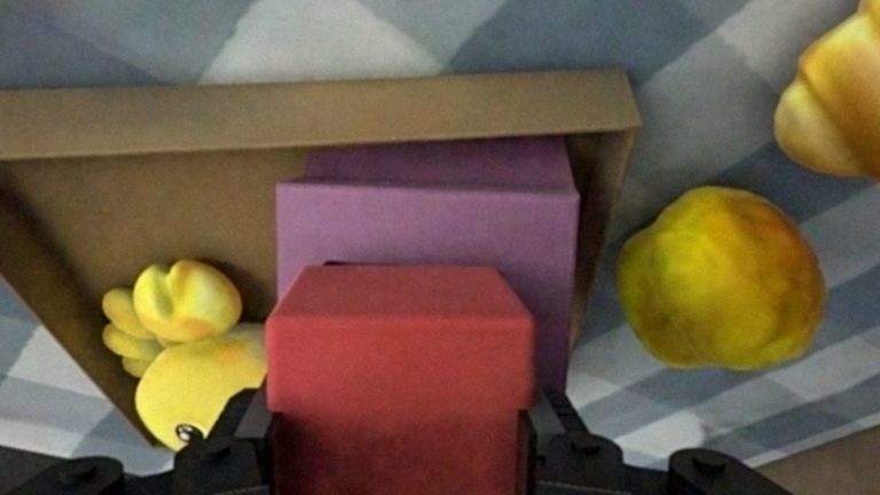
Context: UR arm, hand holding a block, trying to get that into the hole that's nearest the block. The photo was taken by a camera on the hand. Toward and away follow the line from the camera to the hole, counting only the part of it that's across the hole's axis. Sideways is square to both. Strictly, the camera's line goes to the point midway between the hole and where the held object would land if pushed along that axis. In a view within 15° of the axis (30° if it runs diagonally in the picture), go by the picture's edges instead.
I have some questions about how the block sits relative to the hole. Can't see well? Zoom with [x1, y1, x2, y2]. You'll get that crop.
[280, 125, 650, 495]
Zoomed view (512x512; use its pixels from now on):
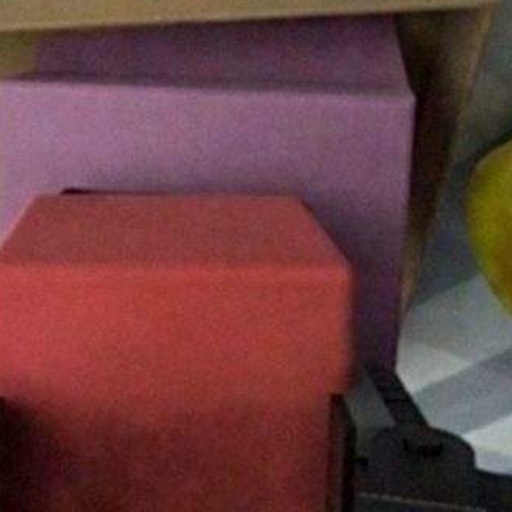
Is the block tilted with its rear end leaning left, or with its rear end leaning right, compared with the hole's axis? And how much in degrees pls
right, 10 deg
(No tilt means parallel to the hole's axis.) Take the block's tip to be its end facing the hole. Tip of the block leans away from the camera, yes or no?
Yes
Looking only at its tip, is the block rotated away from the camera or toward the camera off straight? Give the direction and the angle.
Away from the camera, 6°
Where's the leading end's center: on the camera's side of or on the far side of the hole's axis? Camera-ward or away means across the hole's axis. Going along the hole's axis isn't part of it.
camera's side
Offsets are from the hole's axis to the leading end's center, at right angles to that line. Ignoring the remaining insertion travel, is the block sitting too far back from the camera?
No.
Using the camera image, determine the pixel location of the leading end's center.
[165, 325]
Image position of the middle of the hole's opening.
[179, 317]
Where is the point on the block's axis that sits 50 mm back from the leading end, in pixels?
[168, 449]
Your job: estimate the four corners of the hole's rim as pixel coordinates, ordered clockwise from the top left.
[58, 186], [310, 201], [299, 446], [59, 424]
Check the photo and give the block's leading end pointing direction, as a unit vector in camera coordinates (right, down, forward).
[-0.07, -0.18, 0.98]
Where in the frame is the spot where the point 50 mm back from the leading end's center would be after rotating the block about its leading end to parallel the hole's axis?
[94, 452]
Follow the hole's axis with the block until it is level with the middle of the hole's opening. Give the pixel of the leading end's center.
[179, 298]
